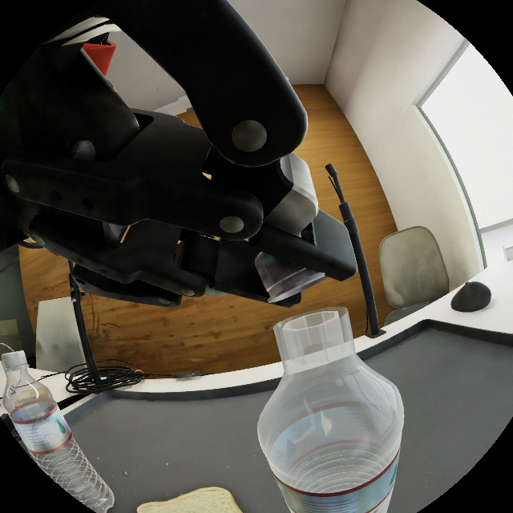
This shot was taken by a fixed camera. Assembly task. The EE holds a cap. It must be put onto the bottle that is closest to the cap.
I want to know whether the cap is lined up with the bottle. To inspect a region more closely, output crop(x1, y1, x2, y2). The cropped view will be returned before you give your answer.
crop(220, 240, 350, 370)
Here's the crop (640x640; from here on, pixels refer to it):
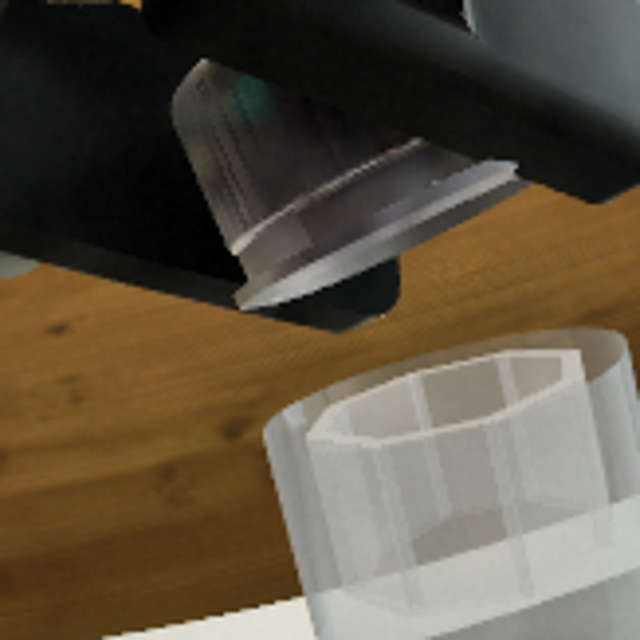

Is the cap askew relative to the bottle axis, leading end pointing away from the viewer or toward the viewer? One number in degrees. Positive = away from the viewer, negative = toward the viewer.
-7.9

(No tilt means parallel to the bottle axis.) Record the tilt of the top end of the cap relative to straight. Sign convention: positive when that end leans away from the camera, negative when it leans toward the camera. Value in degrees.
7.9°

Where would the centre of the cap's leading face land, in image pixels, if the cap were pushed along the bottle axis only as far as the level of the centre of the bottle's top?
[453, 391]

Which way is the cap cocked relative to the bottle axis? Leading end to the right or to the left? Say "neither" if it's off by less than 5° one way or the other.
right

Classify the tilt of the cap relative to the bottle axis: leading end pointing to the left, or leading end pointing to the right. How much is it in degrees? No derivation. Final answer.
right, 10.9°

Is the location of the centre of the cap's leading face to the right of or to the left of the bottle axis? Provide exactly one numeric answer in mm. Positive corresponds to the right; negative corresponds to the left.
0

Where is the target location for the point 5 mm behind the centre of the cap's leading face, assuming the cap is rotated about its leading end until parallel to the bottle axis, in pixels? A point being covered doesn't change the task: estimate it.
[399, 169]

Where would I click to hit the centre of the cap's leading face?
[416, 236]

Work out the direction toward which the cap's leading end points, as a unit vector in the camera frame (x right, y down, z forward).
[0.39, 0.87, -0.29]

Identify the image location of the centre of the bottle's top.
[447, 393]
